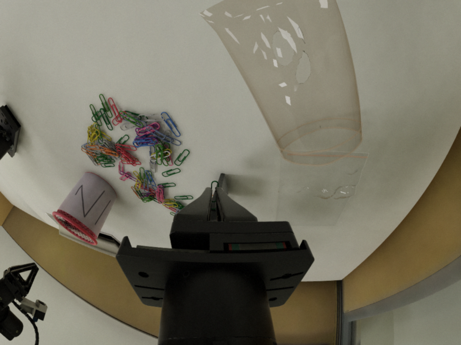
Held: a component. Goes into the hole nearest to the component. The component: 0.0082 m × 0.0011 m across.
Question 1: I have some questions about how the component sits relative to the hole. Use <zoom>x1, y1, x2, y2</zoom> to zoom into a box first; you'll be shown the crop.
<zoom>160, 150, 260, 250</zoom>
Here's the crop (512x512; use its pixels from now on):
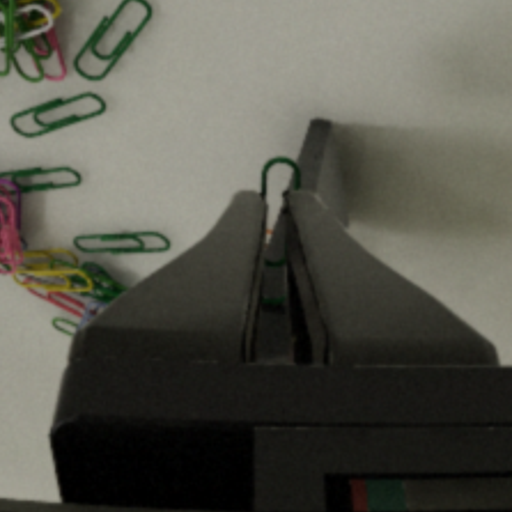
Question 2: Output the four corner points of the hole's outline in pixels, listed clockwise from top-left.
(245, 300), (292, 304), (289, 314), (242, 309)
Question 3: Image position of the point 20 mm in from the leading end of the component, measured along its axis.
(276, 212)
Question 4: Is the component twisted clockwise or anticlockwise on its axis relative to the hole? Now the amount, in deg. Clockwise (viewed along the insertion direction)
14 degrees anticlockwise
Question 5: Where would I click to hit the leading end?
(272, 303)
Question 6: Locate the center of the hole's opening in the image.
(267, 307)
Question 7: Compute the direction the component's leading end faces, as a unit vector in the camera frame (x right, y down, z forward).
[-0.08, 0.92, 0.39]
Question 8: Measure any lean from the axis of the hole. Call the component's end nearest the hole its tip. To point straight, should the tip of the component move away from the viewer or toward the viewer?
away
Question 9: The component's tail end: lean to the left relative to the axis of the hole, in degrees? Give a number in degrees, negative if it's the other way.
-16
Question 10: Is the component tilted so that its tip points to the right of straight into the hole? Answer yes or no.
no
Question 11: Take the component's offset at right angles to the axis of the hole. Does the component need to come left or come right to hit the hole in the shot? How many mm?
Left, 1 mm
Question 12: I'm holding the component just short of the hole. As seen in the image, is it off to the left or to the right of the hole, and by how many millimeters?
To the right, 1 mm
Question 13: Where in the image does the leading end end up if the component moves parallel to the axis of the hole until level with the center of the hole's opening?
(272, 305)
